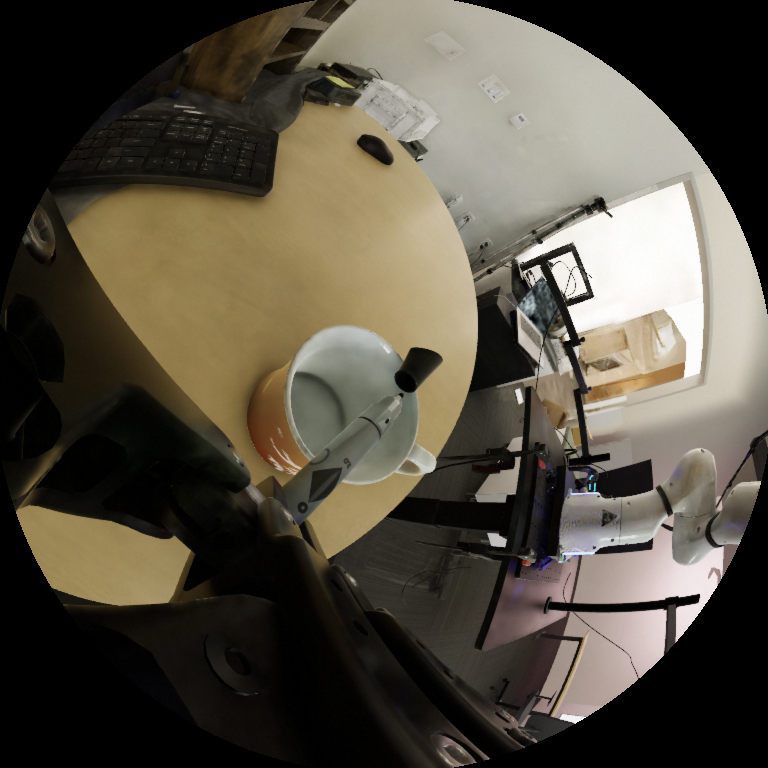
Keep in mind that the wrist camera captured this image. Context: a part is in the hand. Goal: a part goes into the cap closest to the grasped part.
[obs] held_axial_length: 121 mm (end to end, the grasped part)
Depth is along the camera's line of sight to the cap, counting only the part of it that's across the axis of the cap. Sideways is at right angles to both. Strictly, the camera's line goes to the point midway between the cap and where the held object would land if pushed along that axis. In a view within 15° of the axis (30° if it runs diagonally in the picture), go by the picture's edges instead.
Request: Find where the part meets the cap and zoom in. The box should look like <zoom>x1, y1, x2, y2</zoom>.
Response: <zoom>380, 350, 480, 450</zoom>
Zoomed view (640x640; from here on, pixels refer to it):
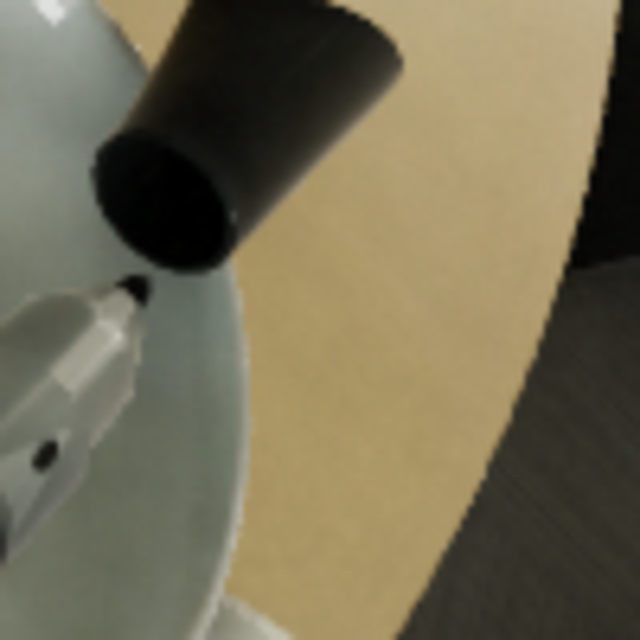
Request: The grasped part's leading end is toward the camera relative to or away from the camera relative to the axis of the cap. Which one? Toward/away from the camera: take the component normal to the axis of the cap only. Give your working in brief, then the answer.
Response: Leading end at (150, 274), cap at (162, 204)
Gap along the axis ≈ 10.6 mm
Pushed straight in, it lands at (209, 213)
Its miss has a component of 26.4 px toward the camera
Scale that way ≈ 7.43 px/mm
Offset = 26.4 / 7.43 = 3.6 mm
Answer: Toward
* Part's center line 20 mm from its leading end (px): (34, 394)
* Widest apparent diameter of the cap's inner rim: 147 px
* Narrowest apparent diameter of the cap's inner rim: 100 px
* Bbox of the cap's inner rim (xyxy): [101, 140, 226, 266]
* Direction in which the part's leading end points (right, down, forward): [0.52, -0.46, 0.72]
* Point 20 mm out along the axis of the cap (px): (45, 321)
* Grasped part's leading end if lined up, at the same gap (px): (103, 264)
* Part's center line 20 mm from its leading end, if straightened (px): (24, 405)
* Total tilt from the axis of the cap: 6°
